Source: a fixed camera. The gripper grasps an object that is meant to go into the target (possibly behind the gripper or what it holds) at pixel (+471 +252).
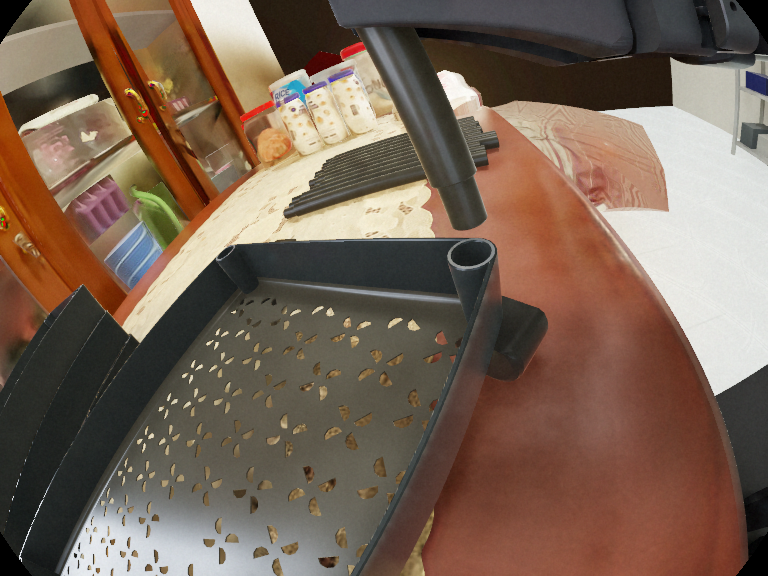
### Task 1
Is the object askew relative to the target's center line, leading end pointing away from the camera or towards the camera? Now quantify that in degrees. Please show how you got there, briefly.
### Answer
If it were straight, the object would be seen about 58° from end-on
It's seen about 68° from end-on
Its top leans 68 - 58 = 10° away from the camera, so its leading end points towards the camera
Answer: Towards, 10 degrees
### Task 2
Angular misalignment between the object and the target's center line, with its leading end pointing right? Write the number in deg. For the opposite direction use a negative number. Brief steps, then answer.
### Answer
Leading end at (470, 222)
50 mm back along its center line: (415, 88)
If it were straight, that would be at (431, 84)
The difference has a component of 16.8 px left
At about 3.26 px/mm, that's 16.8 / 3.26 = 5.2 mm
Its top leans asin(5.2 / 50) = 6° that way, so its leading end points right
Answer: 6
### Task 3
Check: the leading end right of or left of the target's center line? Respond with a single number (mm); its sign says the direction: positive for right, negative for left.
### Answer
2.1
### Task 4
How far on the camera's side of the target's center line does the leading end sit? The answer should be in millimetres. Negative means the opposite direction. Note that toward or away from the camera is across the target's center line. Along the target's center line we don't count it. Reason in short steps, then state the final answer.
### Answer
Leading end at (470, 222), target at (471, 252)
Gap along the axis ≈ 7.0 mm
Pushed straight in, it lands at (473, 237)
Its miss has a component of 14.0 px away from the camera
Scale that way ≈ 1.63 px/mm
Offset = 14.0 / 1.63 = 8.6 mm
Answer: -8.6
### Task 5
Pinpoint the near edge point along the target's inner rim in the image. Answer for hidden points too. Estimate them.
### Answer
(473, 265)
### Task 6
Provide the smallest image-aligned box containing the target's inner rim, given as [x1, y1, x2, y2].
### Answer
[451, 240, 490, 265]
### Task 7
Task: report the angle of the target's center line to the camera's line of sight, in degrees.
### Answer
53 degrees
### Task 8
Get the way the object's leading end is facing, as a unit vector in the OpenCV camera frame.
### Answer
[0.42, 0.79, 0.45]
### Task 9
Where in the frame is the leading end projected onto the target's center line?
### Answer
(467, 236)
